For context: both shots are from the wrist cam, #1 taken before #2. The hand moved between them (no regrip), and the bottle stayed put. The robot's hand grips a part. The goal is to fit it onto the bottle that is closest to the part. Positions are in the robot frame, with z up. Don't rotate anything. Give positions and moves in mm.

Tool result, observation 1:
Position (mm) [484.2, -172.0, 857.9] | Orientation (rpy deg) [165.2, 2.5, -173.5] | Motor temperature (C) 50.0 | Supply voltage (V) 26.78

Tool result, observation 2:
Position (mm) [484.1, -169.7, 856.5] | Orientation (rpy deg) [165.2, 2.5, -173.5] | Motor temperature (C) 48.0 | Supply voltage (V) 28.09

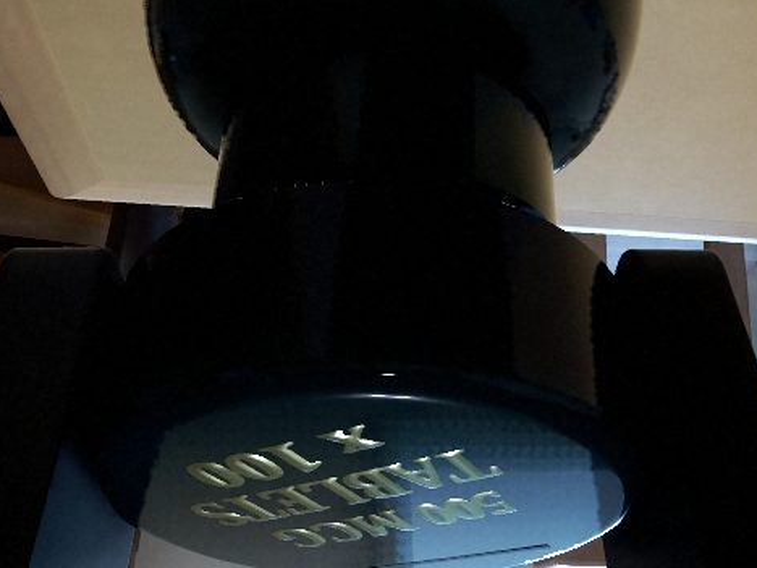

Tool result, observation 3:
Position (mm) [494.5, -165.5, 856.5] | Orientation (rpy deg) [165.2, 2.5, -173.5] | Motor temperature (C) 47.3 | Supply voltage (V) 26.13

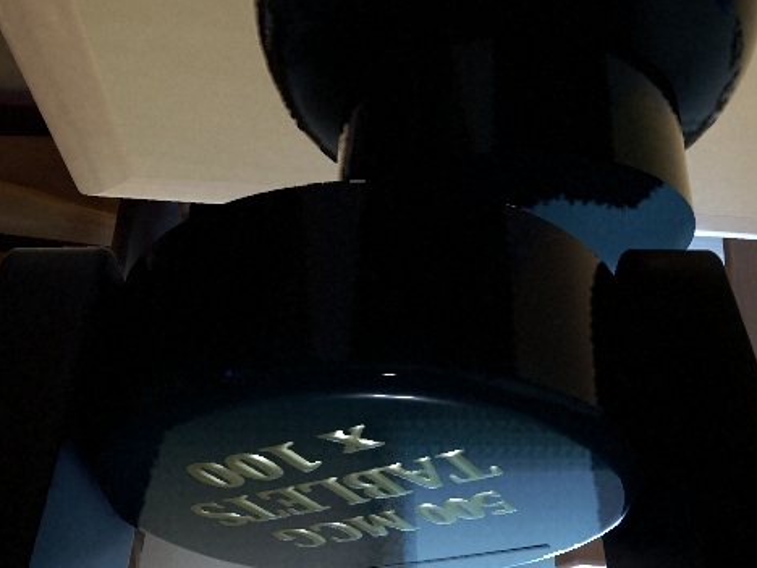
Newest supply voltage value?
26.13 V

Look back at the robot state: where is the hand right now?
[494.5, -165.5, 856.5]
